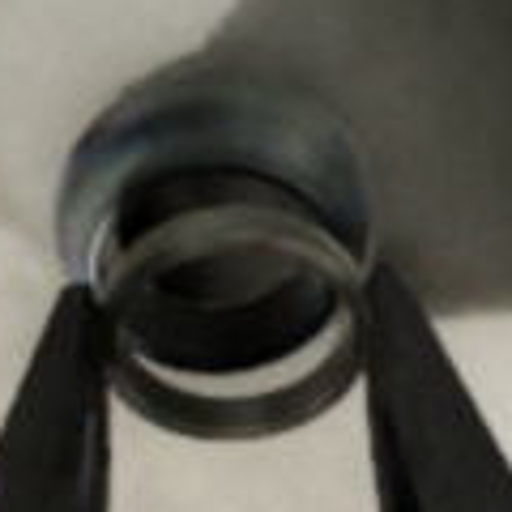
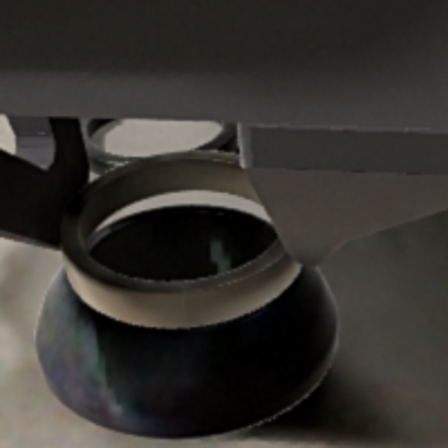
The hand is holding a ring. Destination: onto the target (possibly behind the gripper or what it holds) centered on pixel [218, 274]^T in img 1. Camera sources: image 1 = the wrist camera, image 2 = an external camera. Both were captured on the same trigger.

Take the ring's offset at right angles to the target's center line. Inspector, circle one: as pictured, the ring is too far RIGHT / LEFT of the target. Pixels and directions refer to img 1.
Right
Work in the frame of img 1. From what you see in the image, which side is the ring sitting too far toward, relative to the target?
The right
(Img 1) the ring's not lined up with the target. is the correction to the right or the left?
to the left
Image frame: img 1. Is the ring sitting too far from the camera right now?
Yes
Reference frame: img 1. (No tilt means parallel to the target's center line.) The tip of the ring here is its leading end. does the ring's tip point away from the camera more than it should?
no
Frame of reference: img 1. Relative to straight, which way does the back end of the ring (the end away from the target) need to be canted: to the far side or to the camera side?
Camera side
